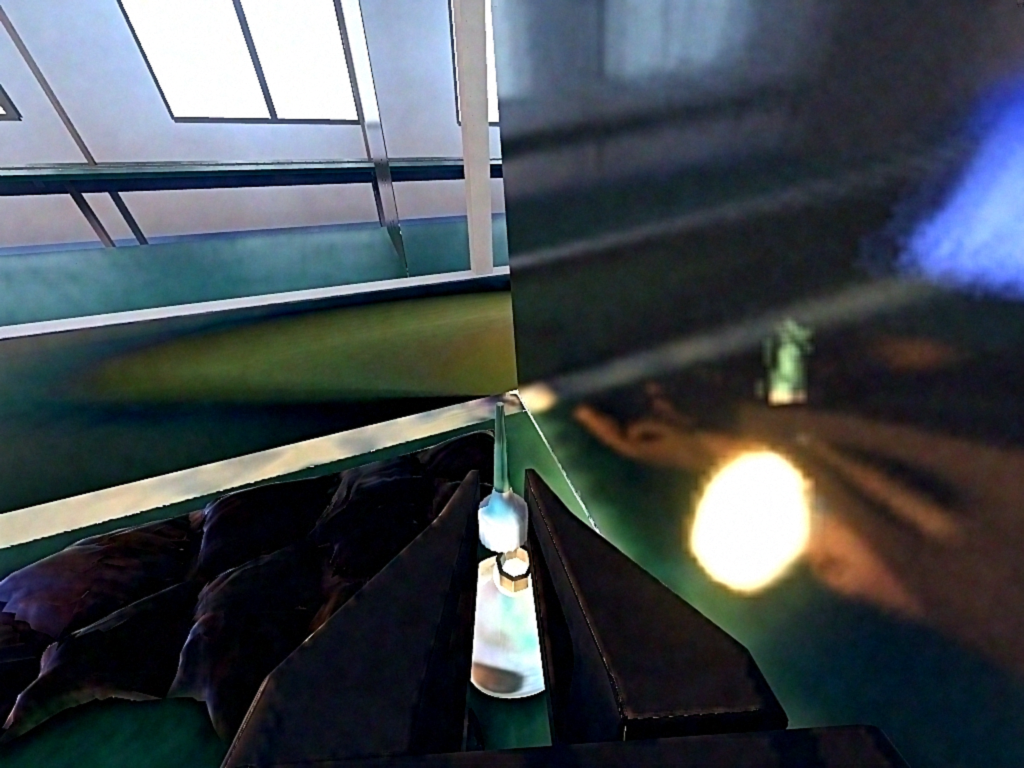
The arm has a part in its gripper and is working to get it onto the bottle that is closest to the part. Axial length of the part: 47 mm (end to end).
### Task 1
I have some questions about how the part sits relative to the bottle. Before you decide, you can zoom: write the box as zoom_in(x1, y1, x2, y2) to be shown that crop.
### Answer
zoom_in(420, 430, 640, 650)
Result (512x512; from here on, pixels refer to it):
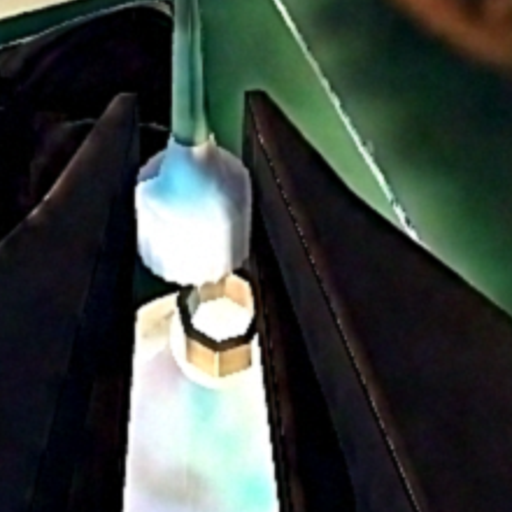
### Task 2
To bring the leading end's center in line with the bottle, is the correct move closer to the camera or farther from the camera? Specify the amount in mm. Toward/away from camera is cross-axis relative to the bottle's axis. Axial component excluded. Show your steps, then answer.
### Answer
Leading end at (194, 237), bottle at (221, 304)
Gap along the axis ≈ 4.0 mm
Pushed straight on, it lands at (194, 252)
Its miss has a component of 51.7 px farther from the camera
Scale that way ≈ 7.12 px/mm
Offset = 51.7 / 7.12 = 7.3 mm
Final answer: 7.3 mm closer
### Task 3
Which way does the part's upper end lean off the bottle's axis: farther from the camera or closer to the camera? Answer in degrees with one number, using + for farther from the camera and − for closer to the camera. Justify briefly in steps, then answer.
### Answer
Leading end at (194, 237)
30 mm back along its center line: (188, 59)
If it were straight, that would be at (191, 96)
The difference has a component of 41.5 px farther from the camera
At about 6.5 px/mm, that's 41.5 / 6.5 = 6.4 mm
Its upper end leans asin(6.4 / 30) = 12° that way, so its leading end points closer to the camera
Final answer: +12
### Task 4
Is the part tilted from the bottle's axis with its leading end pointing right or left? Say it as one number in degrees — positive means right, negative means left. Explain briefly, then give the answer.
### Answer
Leading end at (194, 237)
30 mm back along its center line: (188, 59)
If it were straight, that would be at (191, 96)
The difference has a component of 3.8 px left
At about 8.32 px/mm, that's 3.8 / 8.32 = 0.5 mm
Its upper end leans asin(0.5 / 30) = 1° that way, so its leading end points right
Final answer: +1
